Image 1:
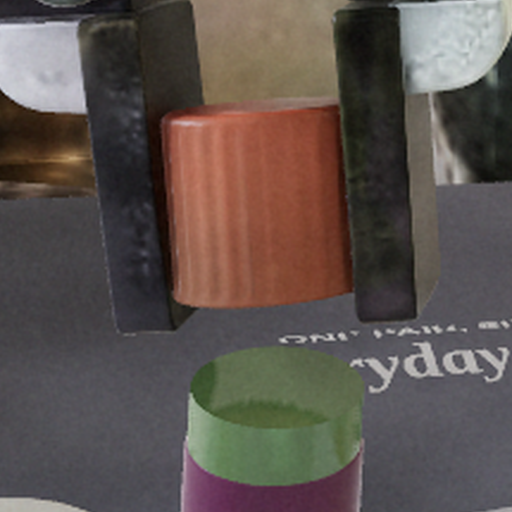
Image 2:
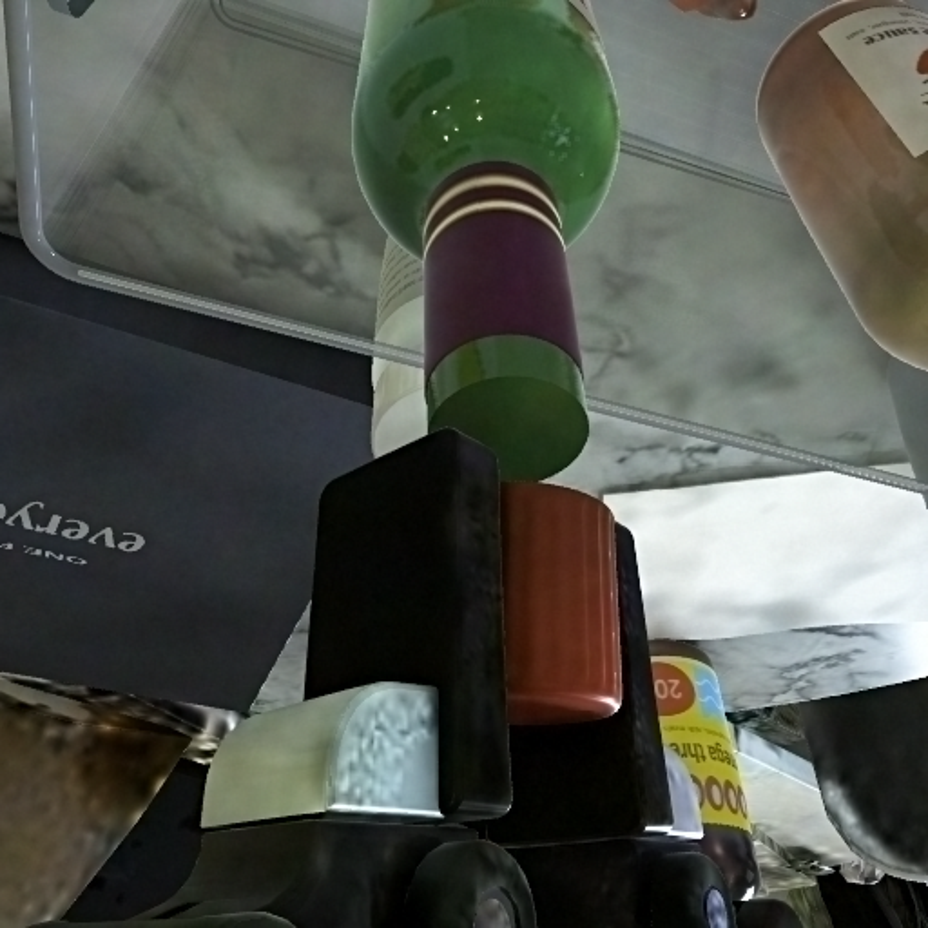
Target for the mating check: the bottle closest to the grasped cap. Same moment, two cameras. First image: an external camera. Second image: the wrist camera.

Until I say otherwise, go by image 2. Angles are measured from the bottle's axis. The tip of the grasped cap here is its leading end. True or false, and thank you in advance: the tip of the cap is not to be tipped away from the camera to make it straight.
False
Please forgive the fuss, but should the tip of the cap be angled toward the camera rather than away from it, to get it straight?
No
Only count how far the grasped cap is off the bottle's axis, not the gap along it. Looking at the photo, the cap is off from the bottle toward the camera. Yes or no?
No
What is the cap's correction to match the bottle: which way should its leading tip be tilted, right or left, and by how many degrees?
Left, 4.5 degrees
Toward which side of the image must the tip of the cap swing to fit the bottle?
Left
